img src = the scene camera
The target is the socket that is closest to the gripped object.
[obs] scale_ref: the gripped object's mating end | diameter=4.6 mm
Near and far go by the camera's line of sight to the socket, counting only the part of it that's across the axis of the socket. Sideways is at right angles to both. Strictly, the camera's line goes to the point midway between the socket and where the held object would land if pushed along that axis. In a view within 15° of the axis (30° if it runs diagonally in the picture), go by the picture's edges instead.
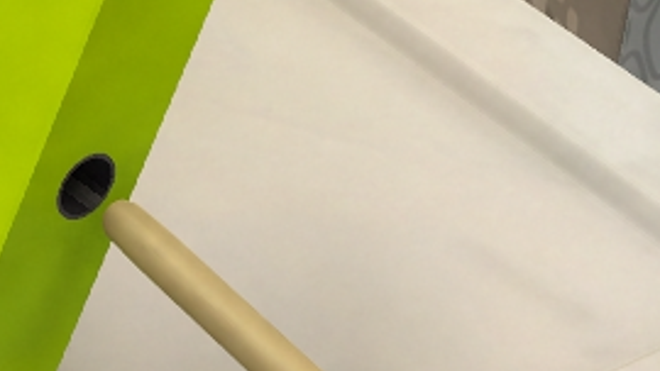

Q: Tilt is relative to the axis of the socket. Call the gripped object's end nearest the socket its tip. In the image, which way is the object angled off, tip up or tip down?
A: Tip up
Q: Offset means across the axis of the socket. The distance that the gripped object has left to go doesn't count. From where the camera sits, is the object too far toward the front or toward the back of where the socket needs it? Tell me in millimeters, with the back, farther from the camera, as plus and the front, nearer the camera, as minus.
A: +2.3 mm
